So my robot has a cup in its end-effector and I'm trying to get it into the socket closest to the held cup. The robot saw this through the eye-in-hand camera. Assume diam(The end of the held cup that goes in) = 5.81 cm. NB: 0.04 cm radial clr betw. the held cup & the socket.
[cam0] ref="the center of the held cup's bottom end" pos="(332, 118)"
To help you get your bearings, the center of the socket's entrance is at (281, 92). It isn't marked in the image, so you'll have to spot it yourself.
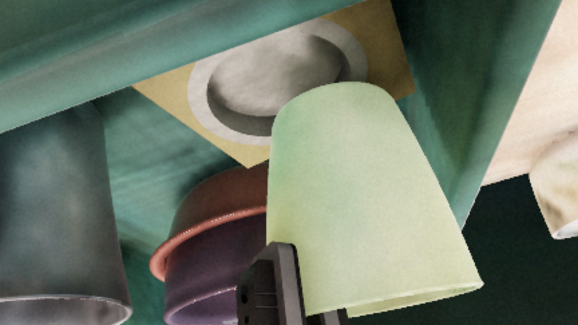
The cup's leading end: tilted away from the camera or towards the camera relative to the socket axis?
Towards

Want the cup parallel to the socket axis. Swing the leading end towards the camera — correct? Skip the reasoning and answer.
No

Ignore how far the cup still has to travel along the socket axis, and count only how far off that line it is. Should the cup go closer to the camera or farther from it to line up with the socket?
Closer

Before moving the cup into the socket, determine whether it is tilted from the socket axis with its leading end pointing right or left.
Right

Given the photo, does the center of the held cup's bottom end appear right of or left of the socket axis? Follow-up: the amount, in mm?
17.9 mm right

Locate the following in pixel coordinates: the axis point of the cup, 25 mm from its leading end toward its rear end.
(344, 170)

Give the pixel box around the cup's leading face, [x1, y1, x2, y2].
[272, 79, 392, 147]

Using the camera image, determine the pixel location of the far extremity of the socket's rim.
(295, 132)

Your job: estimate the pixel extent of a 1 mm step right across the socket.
2.5

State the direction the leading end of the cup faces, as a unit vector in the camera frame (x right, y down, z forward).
[-0.18, -0.94, 0.29]

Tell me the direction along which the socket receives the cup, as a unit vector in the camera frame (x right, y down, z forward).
[-0.24, -0.90, 0.37]

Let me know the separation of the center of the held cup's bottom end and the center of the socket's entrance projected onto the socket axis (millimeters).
7.7

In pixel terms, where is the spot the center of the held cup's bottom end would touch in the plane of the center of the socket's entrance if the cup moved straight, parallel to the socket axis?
(328, 104)

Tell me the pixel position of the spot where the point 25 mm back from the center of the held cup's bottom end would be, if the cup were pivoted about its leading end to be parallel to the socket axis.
(348, 167)
